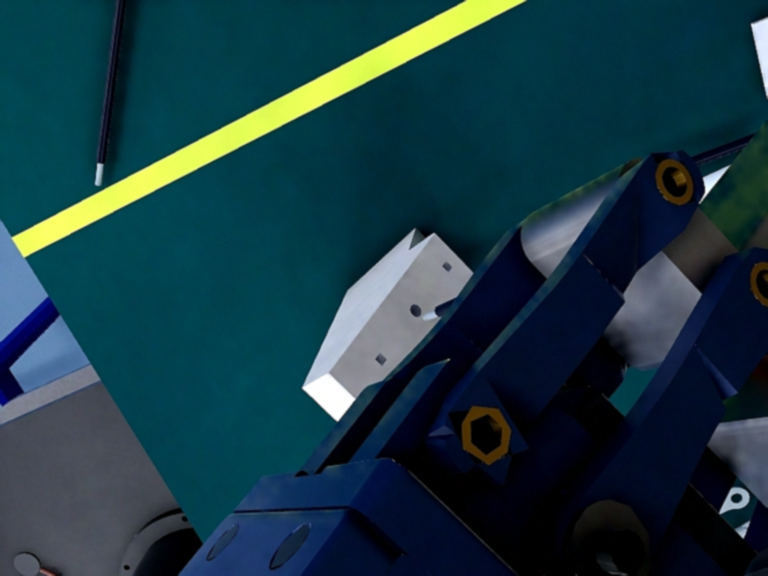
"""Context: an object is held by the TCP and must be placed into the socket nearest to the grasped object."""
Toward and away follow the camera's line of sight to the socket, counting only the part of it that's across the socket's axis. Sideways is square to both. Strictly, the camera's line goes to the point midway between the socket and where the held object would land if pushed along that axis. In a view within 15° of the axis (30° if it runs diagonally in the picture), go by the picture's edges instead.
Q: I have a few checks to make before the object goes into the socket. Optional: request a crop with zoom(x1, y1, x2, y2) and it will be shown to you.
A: zoom(370, 290, 470, 390)
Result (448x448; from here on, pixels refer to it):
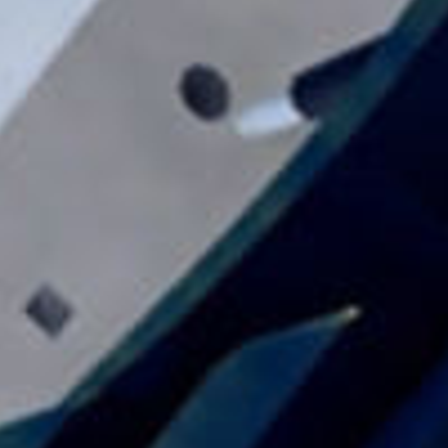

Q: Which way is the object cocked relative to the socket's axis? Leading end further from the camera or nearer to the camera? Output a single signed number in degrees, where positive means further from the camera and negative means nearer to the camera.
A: 10

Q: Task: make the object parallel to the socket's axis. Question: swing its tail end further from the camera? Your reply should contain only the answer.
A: yes

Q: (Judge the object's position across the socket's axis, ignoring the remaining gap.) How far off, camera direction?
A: 5.9 mm too close to the camera.

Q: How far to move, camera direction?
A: 5.9 mm away from the camera.
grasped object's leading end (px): (249, 123)
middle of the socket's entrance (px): (205, 92)
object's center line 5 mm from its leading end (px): (281, 109)
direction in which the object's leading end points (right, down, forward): [-0.43, 0.23, 0.87]
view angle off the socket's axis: 41 degrees
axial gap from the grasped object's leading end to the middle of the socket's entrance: 9.4 mm
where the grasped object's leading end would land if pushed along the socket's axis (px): (180, 163)
